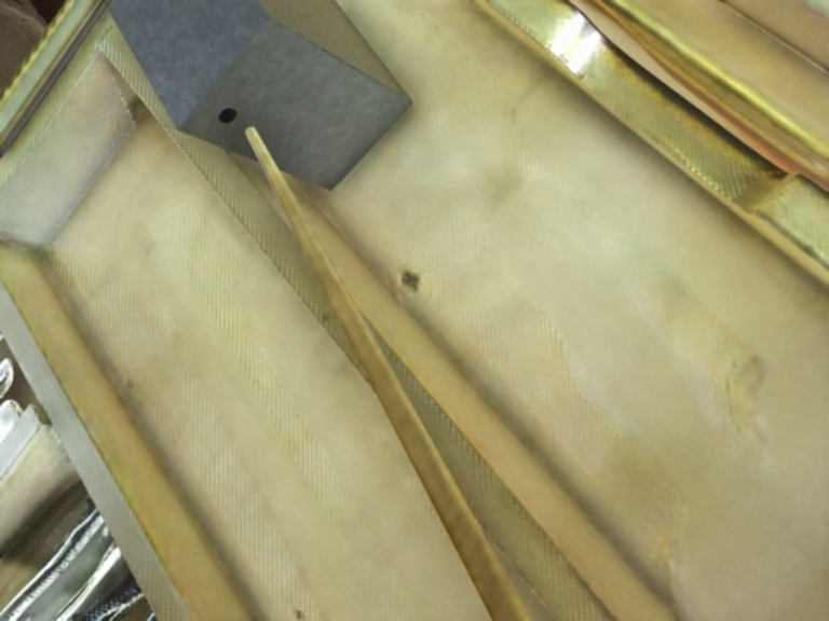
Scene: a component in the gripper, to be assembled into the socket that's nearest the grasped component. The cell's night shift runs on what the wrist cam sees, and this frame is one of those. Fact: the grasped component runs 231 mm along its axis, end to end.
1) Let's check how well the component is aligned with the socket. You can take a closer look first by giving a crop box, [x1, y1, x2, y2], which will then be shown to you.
[170, 60, 330, 220]
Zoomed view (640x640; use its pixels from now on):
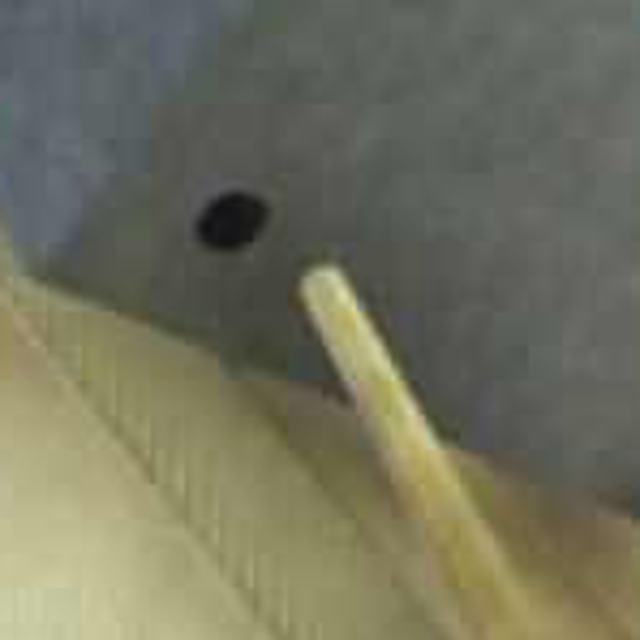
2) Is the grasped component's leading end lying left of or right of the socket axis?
right
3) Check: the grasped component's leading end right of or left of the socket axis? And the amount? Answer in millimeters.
right, 3.1 mm
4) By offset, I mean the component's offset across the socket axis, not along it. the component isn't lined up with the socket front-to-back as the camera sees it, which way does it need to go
back, away from the camera
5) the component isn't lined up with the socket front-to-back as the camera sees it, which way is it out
forward, toward the camera
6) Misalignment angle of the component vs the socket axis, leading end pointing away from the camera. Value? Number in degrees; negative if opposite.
0
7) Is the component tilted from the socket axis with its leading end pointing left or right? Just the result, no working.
right
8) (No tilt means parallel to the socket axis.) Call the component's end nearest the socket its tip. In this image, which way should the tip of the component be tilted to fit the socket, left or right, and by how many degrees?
Left, 3 degrees
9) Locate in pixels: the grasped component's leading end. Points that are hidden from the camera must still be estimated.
x=321, y=282
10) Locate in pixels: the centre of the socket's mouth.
x=231, y=222
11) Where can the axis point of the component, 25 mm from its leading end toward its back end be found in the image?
x=460, y=544
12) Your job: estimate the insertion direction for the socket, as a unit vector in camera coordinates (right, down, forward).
[-0.49, -0.74, 0.45]
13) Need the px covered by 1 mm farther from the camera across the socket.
10.2
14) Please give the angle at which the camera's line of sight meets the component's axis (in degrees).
49 deg
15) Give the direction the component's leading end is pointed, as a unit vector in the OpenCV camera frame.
[-0.45, -0.77, 0.45]
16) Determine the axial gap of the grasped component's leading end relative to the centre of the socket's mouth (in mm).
10.1 mm
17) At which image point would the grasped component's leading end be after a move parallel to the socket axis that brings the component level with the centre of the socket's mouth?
x=262, y=187
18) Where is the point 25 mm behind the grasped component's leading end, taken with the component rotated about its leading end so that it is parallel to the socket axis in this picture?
x=477, y=533
